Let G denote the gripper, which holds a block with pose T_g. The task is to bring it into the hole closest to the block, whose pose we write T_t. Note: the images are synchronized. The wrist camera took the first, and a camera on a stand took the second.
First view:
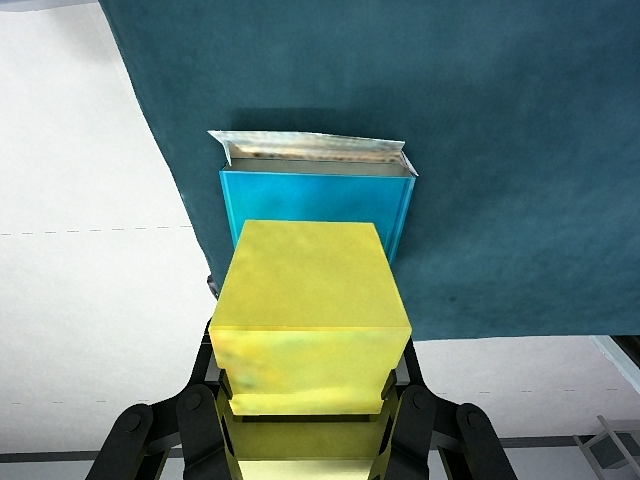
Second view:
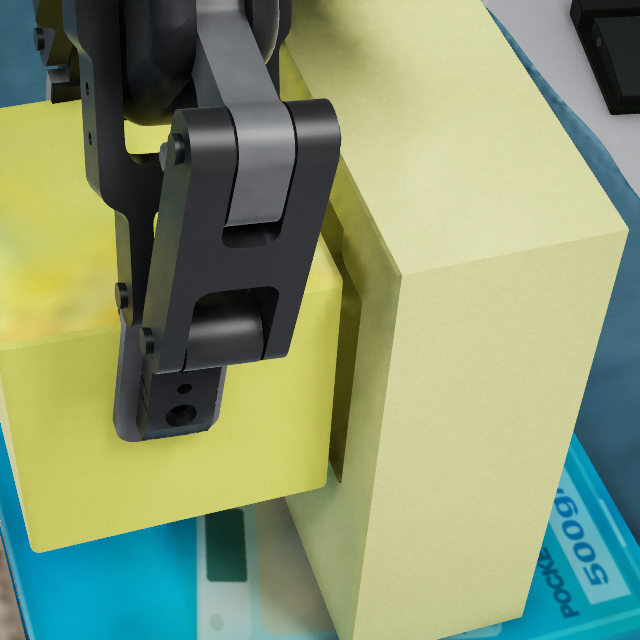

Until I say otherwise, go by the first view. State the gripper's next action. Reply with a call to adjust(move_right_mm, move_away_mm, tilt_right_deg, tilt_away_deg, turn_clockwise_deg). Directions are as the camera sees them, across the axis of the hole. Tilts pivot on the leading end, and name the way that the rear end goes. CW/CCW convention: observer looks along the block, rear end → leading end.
adjust(0.2, -0.4, 0, -1, 1)
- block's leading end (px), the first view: (307, 350)
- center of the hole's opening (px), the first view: (308, 354)
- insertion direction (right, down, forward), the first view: [-0.04, 0.79, 0.61]
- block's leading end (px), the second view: (289, 276)
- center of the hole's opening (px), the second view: (300, 272)
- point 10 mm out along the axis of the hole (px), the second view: (258, 281)
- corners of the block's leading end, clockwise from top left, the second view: (245, 61), (345, 278), (332, 488), (246, 274)
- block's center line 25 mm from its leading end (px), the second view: (184, 298)
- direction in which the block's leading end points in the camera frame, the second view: [0.95, -0.21, 0.23]
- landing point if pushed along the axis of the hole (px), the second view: (300, 274)
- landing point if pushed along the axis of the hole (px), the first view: (307, 353)

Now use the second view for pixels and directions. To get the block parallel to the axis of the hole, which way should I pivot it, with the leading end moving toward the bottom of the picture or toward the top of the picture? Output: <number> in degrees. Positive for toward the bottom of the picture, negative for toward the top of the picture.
+1

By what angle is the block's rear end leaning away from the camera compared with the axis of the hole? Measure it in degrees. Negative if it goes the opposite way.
+1

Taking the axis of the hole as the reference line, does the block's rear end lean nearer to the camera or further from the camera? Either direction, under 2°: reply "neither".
neither
